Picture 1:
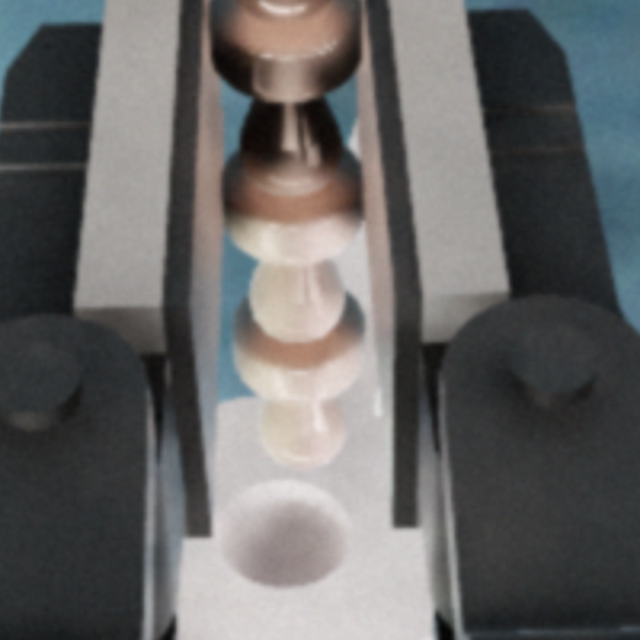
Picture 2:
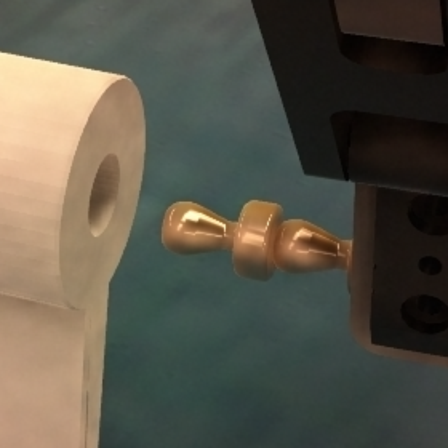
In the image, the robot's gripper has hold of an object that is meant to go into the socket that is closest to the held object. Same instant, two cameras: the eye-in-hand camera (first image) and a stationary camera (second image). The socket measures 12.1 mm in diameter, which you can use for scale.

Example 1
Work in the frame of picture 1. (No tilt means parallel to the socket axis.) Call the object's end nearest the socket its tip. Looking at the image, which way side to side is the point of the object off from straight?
Right

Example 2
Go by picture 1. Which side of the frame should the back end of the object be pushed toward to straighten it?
Right

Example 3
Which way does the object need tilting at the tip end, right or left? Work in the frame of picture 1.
Left

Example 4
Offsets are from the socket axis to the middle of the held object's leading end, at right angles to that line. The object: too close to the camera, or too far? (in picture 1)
Too far

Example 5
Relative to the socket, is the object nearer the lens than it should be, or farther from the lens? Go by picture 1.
Farther

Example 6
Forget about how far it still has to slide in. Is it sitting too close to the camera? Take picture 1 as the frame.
No

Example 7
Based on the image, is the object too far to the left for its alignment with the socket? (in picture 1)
No
